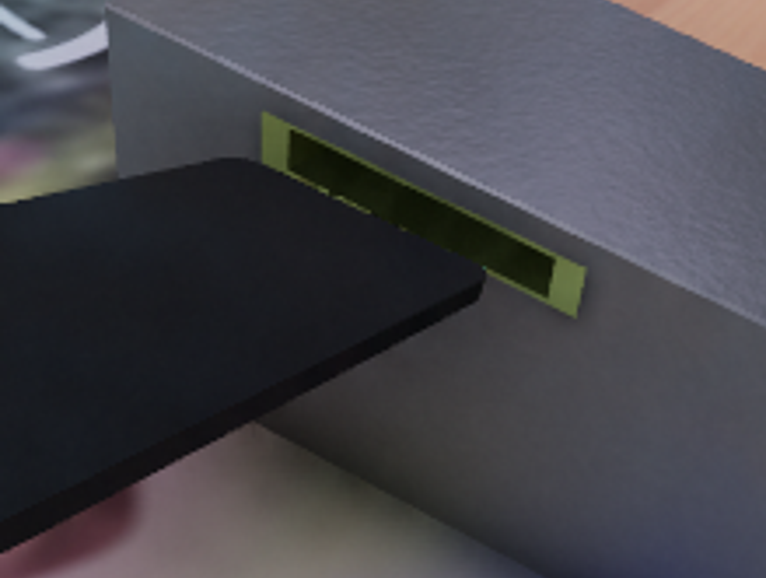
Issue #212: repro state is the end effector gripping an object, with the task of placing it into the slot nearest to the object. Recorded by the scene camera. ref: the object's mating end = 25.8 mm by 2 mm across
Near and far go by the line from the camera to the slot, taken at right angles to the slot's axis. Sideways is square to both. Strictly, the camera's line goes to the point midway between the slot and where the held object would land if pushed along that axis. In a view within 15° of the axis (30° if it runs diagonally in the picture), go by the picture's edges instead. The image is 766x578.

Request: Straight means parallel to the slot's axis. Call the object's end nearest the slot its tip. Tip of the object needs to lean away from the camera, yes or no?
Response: No

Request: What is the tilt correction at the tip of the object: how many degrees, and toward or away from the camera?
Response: 14.7° toward the camera

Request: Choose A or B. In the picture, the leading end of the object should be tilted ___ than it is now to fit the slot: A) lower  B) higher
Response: B

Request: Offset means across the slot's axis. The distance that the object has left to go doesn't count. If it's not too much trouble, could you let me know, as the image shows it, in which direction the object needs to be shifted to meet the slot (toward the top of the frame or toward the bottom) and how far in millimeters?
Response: Toward the bottom of the frame, 2.0 mm

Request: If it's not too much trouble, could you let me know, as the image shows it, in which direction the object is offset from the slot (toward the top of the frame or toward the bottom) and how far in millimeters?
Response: Toward the top of the frame, 2.0 mm

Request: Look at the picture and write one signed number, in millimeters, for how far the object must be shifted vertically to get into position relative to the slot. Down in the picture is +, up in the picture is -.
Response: +2.0 mm

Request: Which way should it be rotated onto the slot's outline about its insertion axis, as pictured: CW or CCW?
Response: CW

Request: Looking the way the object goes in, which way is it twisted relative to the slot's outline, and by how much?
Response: Counterclockwise, 2.1°

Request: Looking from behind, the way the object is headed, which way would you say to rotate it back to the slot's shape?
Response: Clockwise.

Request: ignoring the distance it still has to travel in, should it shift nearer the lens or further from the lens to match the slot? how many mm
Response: further from the lens, 3.3 mm

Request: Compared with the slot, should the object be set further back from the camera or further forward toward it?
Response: Further back
